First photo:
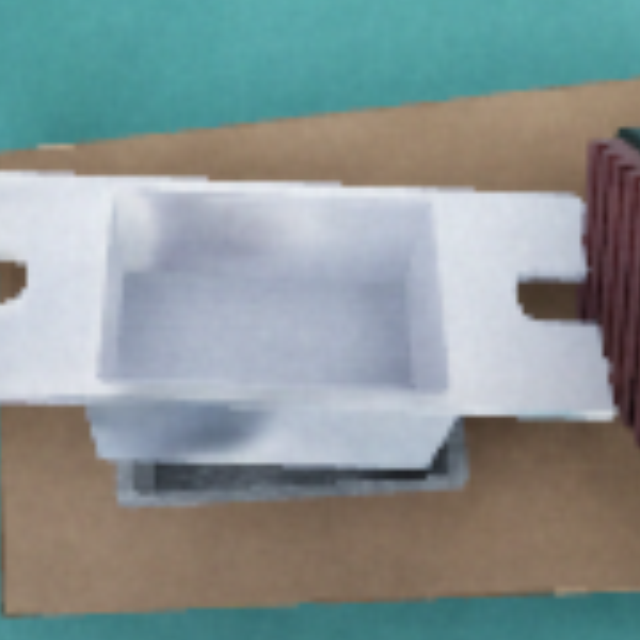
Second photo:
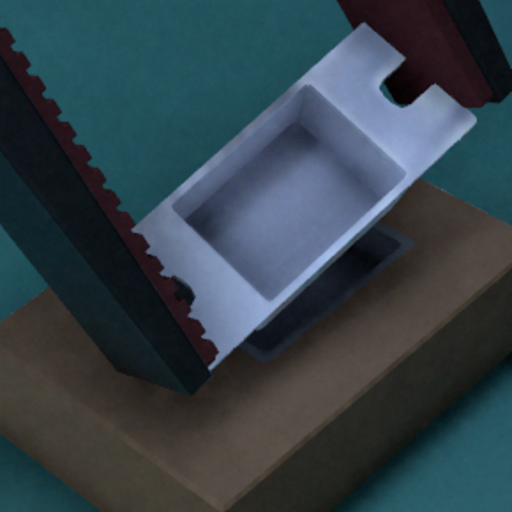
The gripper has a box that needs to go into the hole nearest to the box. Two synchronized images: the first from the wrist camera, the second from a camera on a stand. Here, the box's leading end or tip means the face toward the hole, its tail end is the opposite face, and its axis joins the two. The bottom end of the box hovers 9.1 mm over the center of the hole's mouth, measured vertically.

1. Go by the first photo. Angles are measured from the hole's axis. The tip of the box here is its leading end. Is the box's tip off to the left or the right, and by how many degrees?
The left, 14°
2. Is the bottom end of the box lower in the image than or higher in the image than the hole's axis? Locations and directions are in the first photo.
Lower
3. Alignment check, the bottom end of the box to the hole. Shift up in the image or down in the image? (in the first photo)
Up
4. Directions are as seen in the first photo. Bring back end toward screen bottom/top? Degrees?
Toward screen bottom, 24°
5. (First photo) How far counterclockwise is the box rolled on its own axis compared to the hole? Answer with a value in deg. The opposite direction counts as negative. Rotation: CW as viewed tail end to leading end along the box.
-1
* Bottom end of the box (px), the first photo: (264, 366)
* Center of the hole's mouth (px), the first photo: (281, 370)
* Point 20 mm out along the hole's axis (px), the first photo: (240, 346)
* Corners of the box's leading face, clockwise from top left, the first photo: (111, 269), (414, 280), (430, 472), (95, 463)
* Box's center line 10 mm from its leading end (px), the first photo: (271, 313)
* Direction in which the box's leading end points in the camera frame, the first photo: [-0.07, 0.55, 0.84]
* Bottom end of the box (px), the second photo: (276, 221)
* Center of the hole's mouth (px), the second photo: (278, 262)
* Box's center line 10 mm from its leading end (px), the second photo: (284, 200)
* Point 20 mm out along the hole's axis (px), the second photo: (280, 173)
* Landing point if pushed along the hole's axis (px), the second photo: (275, 261)
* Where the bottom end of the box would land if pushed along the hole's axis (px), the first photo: (280, 376)
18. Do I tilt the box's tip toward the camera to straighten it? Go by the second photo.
Yes.
